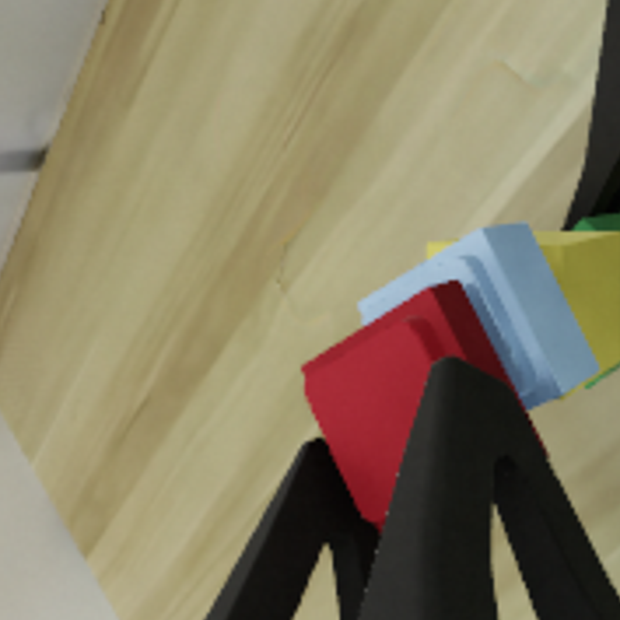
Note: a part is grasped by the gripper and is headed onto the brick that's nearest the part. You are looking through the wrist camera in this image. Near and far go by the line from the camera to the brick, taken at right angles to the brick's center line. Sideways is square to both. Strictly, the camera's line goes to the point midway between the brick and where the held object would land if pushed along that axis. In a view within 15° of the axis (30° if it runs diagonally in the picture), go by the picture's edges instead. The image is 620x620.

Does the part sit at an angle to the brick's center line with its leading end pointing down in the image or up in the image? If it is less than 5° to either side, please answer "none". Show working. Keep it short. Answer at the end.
Leading end at [434, 401]
10 mm back along its center line: [400, 418]
If it were straight, that would be at [400, 417]
The difference has a component of 1.0 px down in the image
At about 6.33 px/mm, that's 1.0 / 6.33 = 0.2 mm
Its back end leans asin(0.2 / 10) = 1° that way, so its leading end points up in the image
Answer: none
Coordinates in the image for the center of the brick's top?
[437, 351]
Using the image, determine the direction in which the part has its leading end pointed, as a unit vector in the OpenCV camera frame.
[0.54, -0.14, 0.83]
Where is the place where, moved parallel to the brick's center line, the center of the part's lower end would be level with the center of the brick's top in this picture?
[446, 395]
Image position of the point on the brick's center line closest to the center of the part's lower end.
[424, 356]
